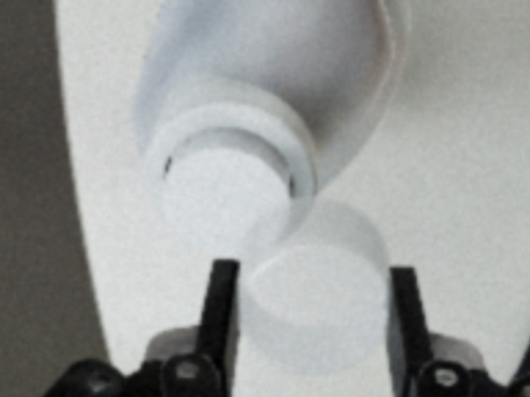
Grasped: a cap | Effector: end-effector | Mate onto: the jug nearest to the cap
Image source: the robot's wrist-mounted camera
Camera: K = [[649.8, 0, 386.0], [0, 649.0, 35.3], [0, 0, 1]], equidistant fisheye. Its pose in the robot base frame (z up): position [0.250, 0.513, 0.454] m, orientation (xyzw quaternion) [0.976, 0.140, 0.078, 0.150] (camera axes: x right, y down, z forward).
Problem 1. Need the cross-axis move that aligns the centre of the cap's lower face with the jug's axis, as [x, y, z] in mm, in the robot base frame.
[-29.2, 5.4, 0.0]
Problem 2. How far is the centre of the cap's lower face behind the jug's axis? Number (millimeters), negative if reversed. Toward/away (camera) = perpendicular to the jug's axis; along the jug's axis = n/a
9.7
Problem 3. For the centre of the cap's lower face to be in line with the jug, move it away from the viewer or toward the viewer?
Toward
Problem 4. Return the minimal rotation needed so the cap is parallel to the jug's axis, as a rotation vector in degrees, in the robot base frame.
[9, 3, 0]
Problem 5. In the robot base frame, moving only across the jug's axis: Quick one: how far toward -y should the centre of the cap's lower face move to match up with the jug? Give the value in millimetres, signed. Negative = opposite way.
-5.4
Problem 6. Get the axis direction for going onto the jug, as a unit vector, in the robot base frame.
[0.00, 0.00, -1.00]
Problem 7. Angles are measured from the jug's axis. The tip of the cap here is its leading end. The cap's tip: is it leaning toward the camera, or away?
away
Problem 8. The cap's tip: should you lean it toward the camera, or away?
toward
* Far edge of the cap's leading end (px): [306, 327]
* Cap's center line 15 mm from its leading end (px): [313, 291]
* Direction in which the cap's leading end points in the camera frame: [-0.11, -0.15, 0.98]
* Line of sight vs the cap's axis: 29°
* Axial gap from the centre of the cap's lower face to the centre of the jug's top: 13.6 mm
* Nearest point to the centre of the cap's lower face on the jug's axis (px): [220, 230]
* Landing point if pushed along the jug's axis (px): [312, 239]
